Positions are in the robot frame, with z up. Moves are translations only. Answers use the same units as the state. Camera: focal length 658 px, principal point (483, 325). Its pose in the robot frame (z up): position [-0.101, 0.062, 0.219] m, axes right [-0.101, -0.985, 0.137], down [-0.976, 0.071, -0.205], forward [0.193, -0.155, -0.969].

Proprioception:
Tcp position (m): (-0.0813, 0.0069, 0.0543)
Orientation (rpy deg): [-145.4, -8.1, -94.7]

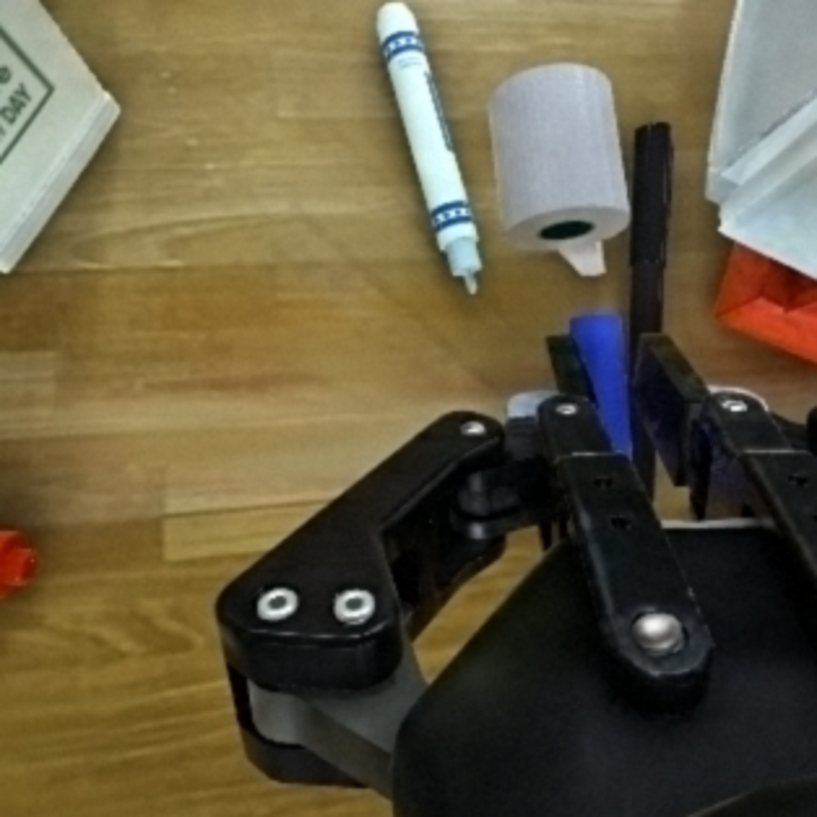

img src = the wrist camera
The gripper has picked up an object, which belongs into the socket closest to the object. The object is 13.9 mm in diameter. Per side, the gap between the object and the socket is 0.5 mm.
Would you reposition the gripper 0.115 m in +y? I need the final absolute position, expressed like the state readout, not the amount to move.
(-0.0813, 0.1219, 0.0543)
